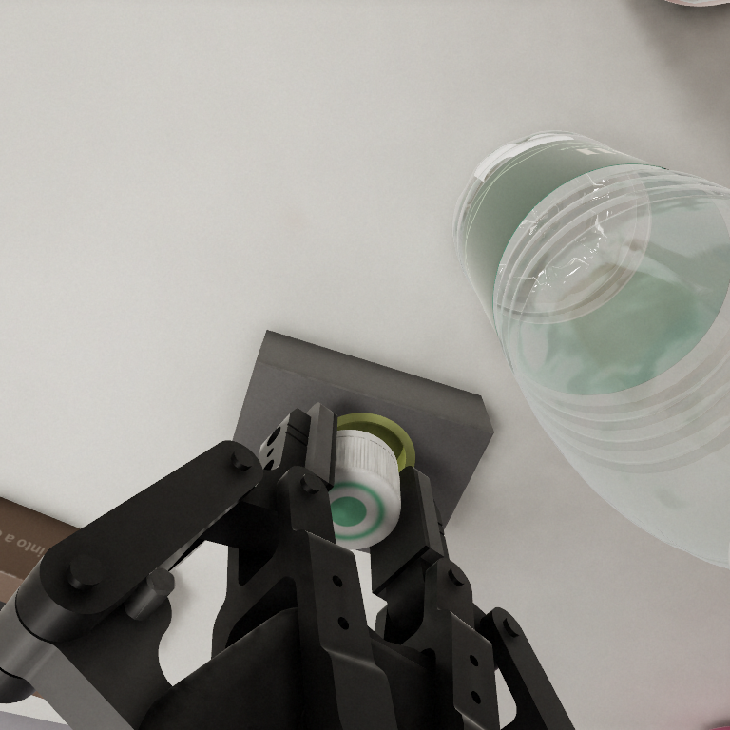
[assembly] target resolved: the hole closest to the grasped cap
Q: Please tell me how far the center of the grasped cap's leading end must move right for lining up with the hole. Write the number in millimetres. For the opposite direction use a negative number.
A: +4
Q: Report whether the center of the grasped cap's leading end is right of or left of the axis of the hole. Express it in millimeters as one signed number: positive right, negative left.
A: -4
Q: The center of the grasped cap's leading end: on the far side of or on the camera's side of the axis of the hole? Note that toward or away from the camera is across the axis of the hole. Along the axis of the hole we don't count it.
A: camera's side
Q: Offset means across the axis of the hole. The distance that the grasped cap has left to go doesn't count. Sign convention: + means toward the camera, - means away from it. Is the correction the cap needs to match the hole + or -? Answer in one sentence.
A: The correction is -.
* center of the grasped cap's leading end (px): (349, 469)
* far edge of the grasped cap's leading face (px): (349, 508)
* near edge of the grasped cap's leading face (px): (349, 428)
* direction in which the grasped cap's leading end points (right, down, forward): [0.00, -0.45, 0.89]
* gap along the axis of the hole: 29 mm
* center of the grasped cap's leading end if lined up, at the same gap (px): (361, 511)
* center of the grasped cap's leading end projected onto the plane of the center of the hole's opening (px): (350, 421)
